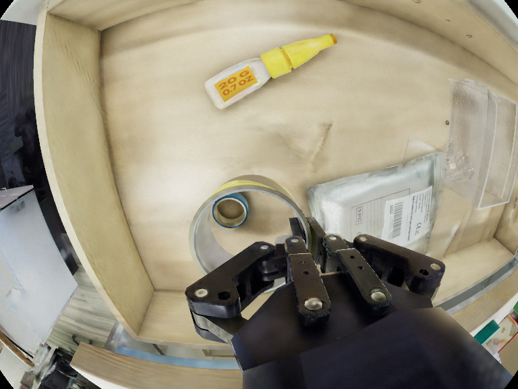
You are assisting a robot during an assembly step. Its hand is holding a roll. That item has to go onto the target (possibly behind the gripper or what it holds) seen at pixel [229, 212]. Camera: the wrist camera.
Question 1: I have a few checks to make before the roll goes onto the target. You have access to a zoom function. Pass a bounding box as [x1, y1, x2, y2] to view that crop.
[170, 140, 330, 300]
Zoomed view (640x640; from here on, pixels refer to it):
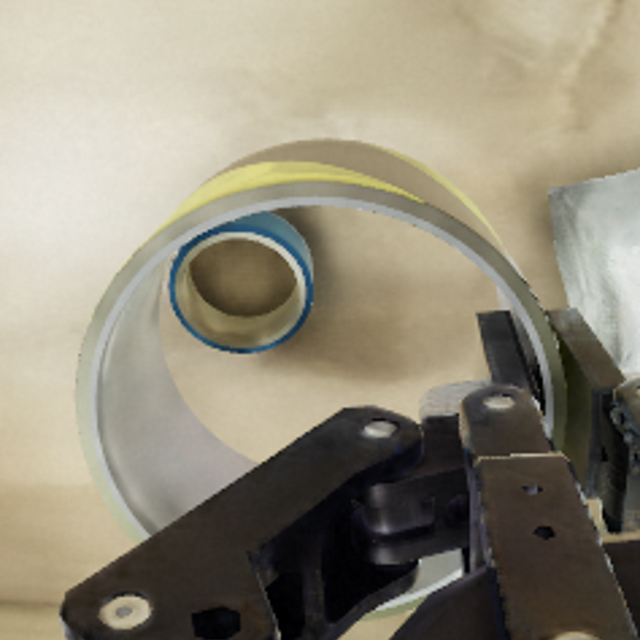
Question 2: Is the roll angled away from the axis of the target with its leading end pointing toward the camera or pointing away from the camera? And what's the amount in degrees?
11 degrees away
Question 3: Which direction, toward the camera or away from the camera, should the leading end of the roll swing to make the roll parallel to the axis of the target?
Toward
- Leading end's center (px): (328, 328)
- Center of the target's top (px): (240, 291)
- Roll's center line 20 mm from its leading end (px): (325, 360)
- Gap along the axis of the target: 10 mm
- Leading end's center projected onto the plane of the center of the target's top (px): (327, 307)
